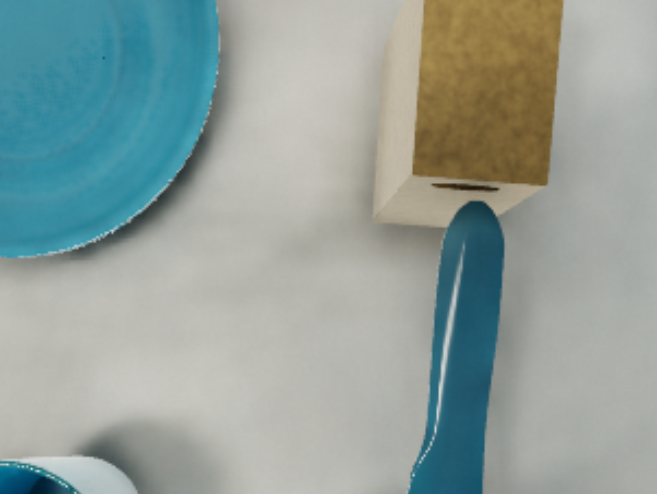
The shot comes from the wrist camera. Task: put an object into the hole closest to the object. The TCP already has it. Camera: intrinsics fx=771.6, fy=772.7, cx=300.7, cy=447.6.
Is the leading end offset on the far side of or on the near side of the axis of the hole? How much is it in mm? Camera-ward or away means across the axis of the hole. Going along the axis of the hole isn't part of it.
1.8 mm to the far side
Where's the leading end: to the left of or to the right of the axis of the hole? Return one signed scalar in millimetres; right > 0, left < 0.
2.5
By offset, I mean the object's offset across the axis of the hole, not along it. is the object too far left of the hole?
no
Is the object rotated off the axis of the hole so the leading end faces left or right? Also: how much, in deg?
0°
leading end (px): (476, 201)
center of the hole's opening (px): (465, 187)
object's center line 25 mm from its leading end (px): (466, 328)
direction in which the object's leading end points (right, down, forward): [0.07, -0.99, -0.09]
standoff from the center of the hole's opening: 2.4 mm
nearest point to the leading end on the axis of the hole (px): (464, 199)
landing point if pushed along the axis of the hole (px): (477, 189)
